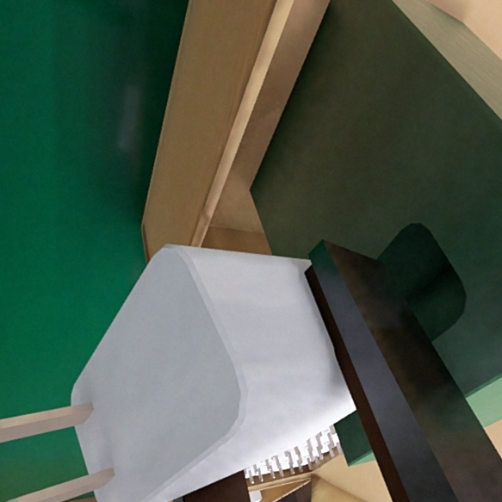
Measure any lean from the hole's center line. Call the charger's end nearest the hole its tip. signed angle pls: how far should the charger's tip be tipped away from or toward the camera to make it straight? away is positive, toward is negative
-17.9°
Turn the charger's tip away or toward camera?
toward
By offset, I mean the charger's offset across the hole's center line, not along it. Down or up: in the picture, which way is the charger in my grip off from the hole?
down
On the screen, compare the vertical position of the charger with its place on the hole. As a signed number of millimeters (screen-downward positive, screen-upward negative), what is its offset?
+11.1 mm
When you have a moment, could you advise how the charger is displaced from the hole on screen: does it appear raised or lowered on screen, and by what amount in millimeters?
Lowered, 11.1 mm
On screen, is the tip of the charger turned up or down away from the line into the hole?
up
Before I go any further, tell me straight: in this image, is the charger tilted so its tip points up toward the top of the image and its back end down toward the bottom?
Yes
